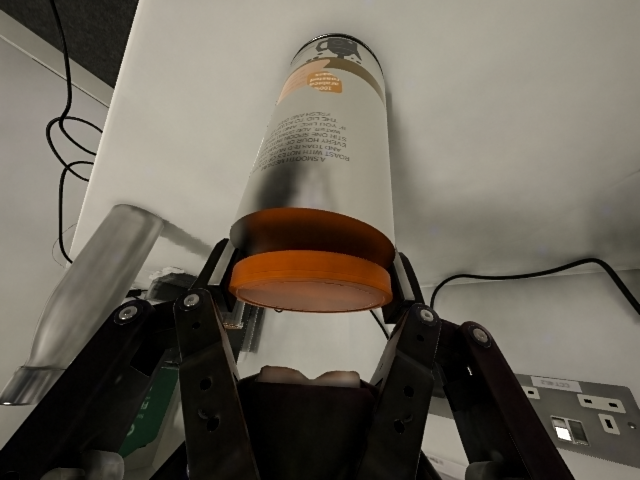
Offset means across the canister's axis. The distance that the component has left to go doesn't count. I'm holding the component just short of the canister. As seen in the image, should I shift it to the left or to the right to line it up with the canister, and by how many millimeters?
To the left, 2 mm
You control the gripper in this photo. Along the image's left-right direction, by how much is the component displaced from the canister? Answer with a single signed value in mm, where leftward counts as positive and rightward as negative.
-2 mm
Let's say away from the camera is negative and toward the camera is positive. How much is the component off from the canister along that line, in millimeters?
-16 mm
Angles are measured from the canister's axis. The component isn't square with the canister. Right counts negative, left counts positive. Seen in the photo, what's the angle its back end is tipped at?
-4°
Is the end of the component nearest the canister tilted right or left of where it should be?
left
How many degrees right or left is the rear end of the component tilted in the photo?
4° right.
